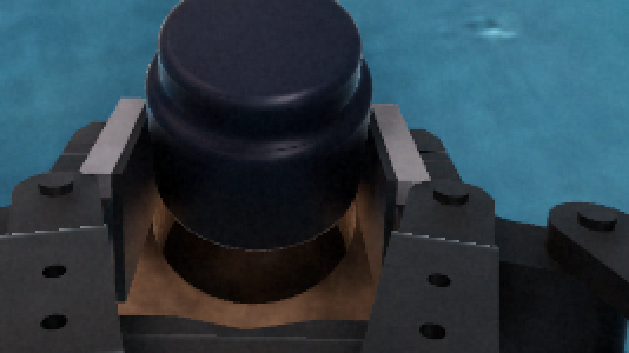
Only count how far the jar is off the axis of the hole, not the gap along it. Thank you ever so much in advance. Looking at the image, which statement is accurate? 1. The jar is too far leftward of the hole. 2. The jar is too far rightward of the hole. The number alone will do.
2

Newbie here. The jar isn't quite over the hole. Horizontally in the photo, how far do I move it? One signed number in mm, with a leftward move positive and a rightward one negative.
+1 mm

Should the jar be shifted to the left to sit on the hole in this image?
Yes

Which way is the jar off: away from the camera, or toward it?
away

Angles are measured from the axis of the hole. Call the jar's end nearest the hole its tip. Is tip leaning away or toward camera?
toward

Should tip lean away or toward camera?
away

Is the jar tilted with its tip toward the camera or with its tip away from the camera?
It's tilted 7.7° with its tip toward the camera.
